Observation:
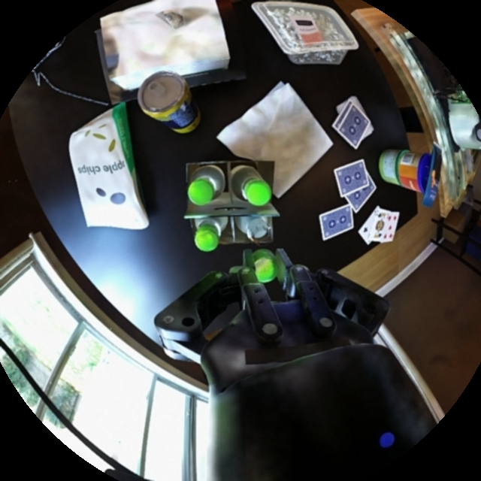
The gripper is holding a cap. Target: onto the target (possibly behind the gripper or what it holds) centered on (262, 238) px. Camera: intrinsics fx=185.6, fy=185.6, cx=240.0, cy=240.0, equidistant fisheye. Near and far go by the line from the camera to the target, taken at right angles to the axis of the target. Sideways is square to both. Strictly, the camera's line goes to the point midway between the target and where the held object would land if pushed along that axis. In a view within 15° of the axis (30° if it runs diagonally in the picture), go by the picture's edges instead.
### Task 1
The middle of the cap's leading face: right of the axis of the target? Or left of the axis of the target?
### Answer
left
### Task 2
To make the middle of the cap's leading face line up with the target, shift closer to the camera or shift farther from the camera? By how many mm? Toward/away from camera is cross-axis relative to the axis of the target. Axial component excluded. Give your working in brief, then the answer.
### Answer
Leading end at (262, 261), target at (262, 238)
Gap along the axis ≈ 31.8 mm
Pushed straight on, it lands at (256, 246)
Its miss has a component of 5.1 px farther from the camera
Scale that way ≈ 0.82 px/mm
Offset = 5.1 / 0.82 = 6.2 mm
So: 6.2 mm closer
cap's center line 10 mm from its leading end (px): (263, 266)
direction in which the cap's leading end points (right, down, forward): [-0.07, -0.34, 0.94]
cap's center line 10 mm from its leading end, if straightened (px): (264, 267)
